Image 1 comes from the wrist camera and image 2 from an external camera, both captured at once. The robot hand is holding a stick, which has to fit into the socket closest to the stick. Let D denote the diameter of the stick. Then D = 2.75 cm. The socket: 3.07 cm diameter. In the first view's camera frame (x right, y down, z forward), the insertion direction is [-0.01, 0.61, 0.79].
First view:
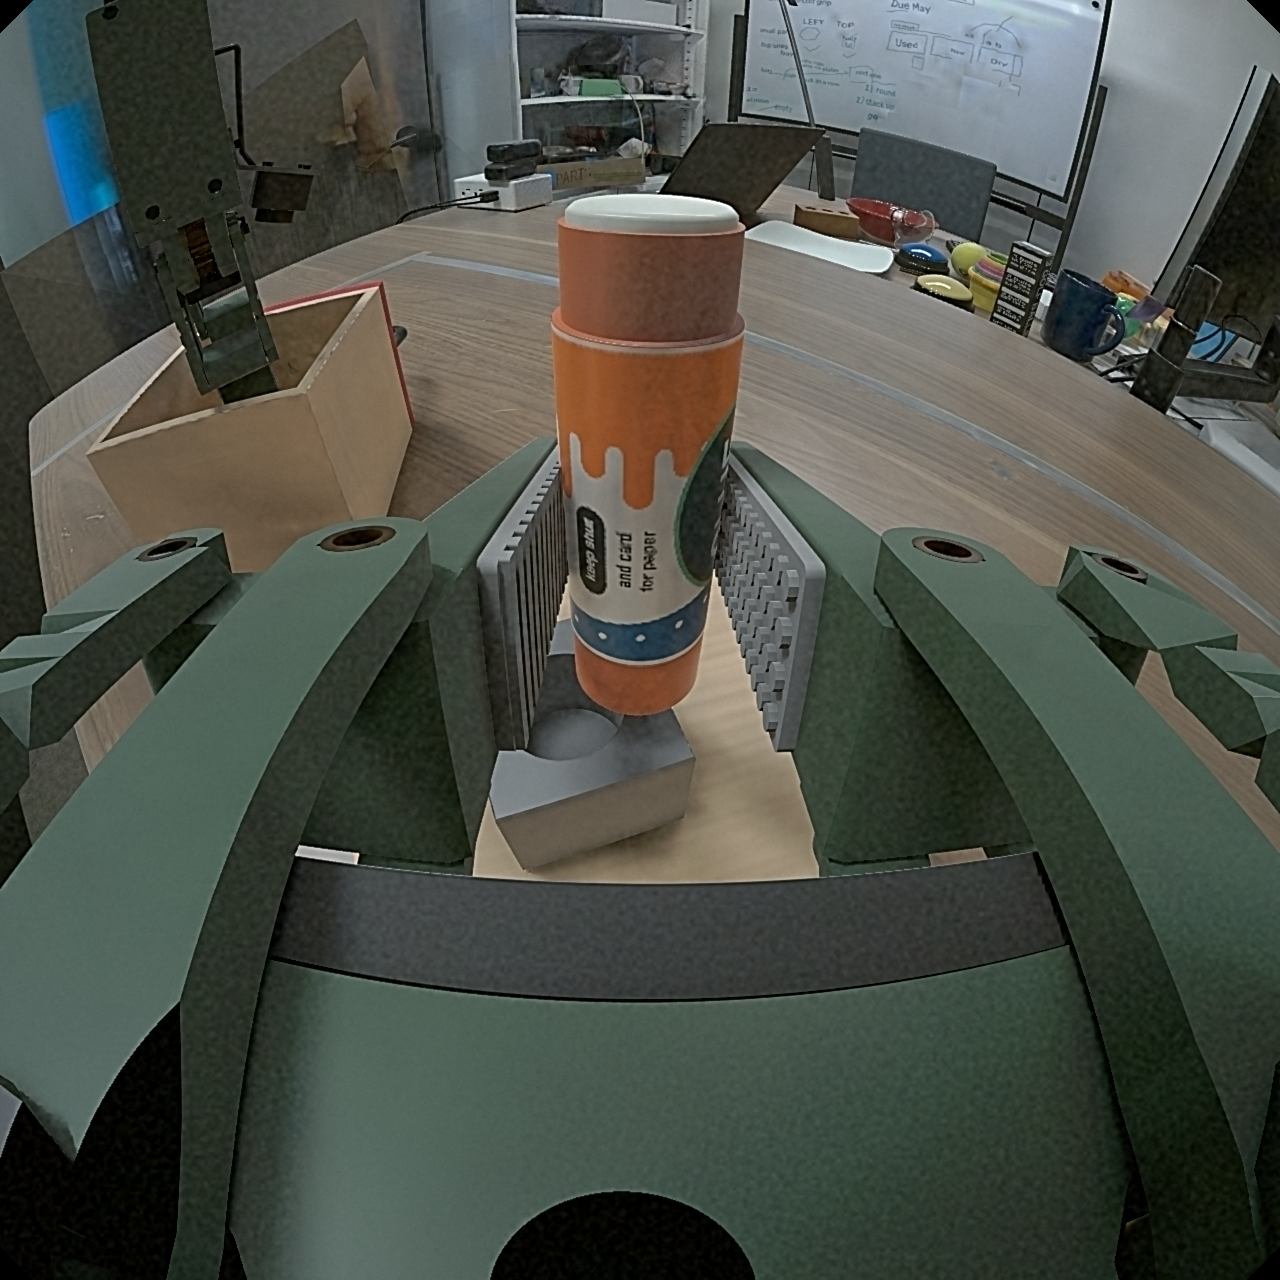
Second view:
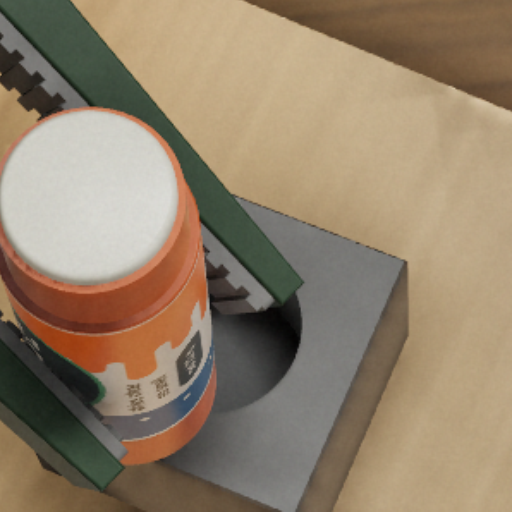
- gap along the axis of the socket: 14.2 mm
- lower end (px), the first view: (637, 666)
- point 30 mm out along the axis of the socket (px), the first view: (548, 626)
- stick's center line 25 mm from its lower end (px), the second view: (120, 339)
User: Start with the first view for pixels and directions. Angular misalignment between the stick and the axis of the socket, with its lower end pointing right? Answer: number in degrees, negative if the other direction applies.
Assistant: -1
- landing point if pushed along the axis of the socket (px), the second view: (139, 407)
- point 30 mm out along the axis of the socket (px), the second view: (195, 262)
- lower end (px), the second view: (130, 381)
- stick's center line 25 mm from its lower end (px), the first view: (639, 584)
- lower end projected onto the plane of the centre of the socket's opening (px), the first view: (636, 699)
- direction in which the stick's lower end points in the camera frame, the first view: [-0.02, 0.66, 0.75]
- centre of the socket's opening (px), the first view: (562, 704)
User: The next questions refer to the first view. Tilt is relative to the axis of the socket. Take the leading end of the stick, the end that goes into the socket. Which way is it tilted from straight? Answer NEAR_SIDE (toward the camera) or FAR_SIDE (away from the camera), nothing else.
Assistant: NEAR_SIDE
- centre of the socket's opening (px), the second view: (209, 325)
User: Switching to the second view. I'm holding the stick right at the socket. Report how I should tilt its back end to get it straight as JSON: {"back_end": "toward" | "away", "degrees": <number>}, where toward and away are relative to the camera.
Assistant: {"back_end": "away", "degrees": 4}
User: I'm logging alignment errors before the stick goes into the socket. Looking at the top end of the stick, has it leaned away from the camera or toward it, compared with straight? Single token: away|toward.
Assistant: toward
